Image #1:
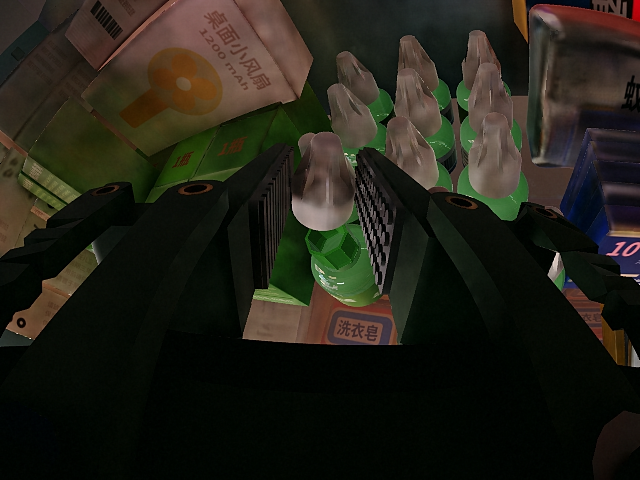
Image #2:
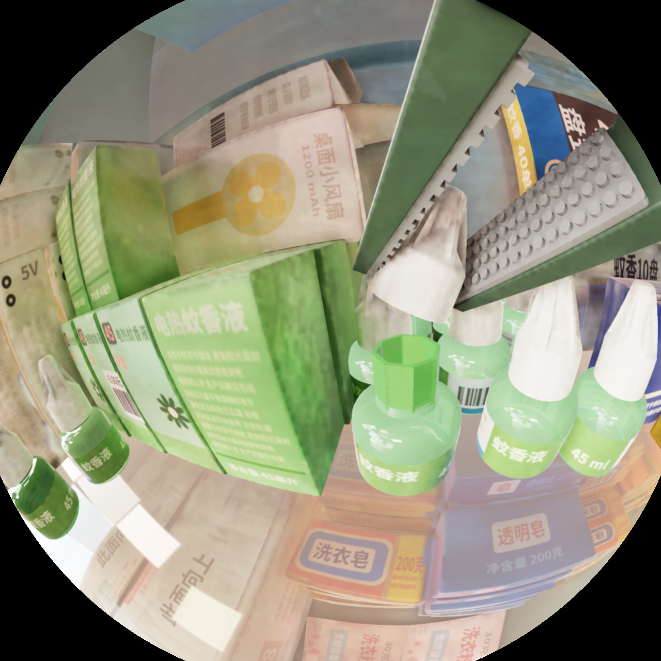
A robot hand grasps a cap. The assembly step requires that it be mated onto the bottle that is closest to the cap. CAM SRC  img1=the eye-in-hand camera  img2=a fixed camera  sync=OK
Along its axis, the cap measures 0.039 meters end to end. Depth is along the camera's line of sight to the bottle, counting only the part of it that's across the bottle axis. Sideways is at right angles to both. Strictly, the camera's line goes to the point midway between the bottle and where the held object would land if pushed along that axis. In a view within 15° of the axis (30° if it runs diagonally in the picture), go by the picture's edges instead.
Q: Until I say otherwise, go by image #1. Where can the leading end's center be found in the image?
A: (322, 204)

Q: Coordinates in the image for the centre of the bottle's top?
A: (325, 235)

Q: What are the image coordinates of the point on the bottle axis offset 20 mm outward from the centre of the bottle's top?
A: (305, 212)

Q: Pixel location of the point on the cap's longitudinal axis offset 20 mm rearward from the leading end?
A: (324, 175)

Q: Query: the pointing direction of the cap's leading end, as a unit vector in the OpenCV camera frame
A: [-0.03, 0.46, 0.89]

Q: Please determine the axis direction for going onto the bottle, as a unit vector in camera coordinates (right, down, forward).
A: [0.42, 0.45, 0.79]

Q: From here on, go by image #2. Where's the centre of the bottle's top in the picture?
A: (406, 348)

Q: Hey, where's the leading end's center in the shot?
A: (408, 303)

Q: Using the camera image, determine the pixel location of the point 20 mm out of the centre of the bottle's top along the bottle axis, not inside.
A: (403, 283)

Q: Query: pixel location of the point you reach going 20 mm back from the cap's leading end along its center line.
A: (432, 245)

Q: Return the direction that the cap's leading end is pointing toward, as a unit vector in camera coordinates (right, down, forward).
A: [-0.30, 0.86, 0.41]

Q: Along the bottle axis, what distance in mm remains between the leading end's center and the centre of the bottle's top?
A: 11.1 mm

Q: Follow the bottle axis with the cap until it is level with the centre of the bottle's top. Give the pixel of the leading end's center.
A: (410, 335)

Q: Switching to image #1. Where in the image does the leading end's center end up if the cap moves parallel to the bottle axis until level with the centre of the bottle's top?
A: (332, 217)

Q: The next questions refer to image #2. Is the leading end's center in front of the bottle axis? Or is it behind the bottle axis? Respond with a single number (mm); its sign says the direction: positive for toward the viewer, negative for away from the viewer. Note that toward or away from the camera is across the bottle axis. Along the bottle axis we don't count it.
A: -9.6

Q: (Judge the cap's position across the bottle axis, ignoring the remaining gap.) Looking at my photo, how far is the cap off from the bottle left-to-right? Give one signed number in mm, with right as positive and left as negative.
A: +1.1 mm

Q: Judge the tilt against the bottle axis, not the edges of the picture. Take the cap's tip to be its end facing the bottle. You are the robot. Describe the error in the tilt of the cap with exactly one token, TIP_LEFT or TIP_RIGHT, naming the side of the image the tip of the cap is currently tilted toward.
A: TIP_LEFT

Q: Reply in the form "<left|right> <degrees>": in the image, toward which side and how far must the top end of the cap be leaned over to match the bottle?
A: left 26

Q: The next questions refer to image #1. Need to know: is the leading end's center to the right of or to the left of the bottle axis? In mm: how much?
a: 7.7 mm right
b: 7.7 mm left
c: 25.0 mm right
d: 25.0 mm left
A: a

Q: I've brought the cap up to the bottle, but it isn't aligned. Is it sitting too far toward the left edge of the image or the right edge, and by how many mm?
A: The right edge, 7.7 mm
